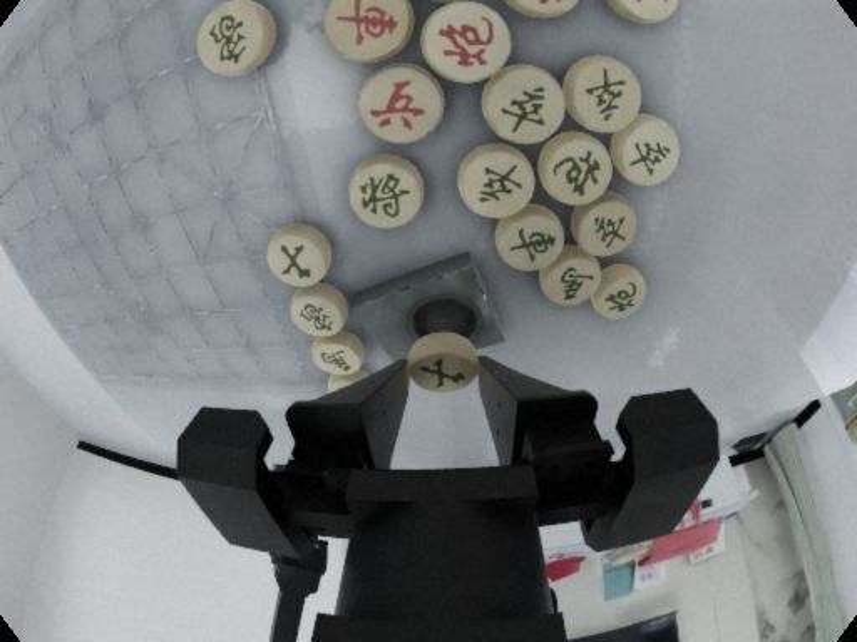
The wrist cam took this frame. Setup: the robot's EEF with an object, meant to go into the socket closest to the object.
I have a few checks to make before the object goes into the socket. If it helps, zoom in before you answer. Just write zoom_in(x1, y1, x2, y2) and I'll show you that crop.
zoom_in(360, 250, 530, 420)
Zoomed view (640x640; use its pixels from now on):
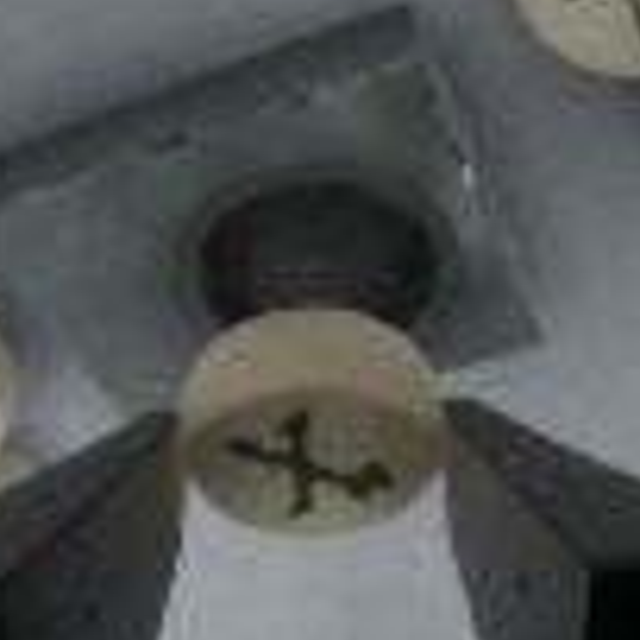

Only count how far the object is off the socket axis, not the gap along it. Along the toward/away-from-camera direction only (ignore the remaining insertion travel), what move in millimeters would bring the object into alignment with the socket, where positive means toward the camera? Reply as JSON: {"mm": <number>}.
{"mm": -5.2}

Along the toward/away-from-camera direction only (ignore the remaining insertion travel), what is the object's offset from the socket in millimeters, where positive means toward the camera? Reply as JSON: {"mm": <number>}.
{"mm": 5.2}

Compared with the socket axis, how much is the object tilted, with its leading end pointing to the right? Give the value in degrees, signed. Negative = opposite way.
-0.5

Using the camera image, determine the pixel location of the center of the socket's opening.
(317, 276)

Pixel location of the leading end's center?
(311, 391)

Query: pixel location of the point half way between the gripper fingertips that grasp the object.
(319, 426)

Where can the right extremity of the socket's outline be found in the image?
(438, 275)

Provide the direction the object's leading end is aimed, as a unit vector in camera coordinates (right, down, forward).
[0.02, -0.70, 0.72]

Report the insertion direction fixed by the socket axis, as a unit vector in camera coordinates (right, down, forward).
[0.03, -0.69, 0.72]

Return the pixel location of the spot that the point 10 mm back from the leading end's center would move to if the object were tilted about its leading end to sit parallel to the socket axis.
(311, 447)

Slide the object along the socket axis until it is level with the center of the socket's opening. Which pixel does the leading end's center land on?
(310, 252)

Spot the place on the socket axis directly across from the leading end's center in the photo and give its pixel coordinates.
(318, 415)
